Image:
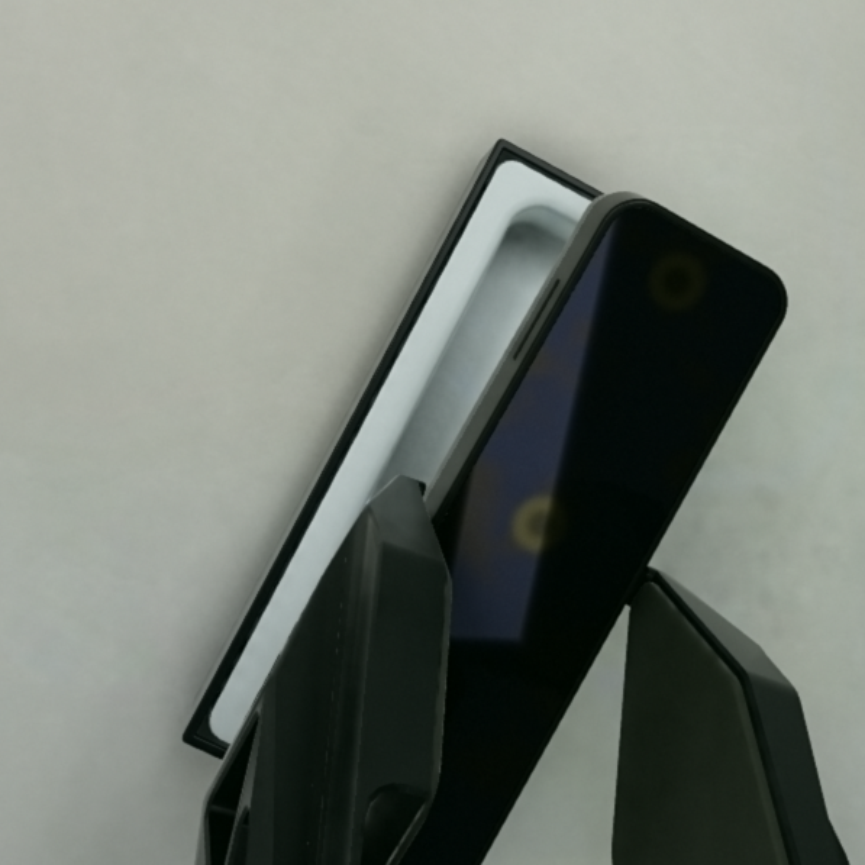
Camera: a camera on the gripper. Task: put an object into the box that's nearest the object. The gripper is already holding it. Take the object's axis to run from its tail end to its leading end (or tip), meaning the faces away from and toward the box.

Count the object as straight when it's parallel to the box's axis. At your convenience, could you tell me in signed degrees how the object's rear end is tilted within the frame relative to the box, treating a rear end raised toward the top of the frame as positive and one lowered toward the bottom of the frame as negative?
-15°
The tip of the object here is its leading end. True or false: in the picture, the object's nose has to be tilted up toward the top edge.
False
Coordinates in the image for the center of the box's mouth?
[480, 480]
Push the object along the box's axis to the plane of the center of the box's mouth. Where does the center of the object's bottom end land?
[481, 479]
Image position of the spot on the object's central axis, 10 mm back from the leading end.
[531, 533]
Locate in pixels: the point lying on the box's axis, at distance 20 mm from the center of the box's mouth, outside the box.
[500, 492]
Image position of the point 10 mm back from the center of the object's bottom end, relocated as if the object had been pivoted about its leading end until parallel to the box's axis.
[532, 512]
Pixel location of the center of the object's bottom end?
[518, 503]
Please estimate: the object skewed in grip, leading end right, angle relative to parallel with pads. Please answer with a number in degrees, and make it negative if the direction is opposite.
0
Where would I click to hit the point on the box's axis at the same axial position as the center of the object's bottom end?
[517, 503]
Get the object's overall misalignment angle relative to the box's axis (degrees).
15
